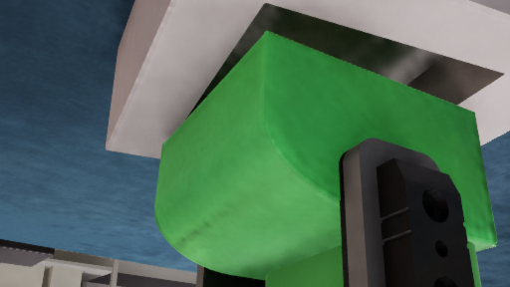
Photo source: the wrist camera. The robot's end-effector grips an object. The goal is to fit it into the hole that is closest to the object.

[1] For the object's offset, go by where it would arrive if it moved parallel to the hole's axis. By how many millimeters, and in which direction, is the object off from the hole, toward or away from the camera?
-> 5.0 mm away from the camera
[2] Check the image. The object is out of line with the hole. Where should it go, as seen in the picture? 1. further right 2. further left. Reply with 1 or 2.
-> 1
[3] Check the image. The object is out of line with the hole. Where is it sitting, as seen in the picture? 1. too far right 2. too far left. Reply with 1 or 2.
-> 2
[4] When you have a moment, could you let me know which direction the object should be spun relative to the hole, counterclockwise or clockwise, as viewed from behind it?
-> Counterclockwise
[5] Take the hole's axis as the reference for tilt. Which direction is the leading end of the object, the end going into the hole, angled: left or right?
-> right
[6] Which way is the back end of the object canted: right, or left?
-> It's canted left.
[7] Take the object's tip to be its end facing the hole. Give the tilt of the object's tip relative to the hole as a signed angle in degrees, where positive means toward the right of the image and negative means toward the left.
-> +2.1°
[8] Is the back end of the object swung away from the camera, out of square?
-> No
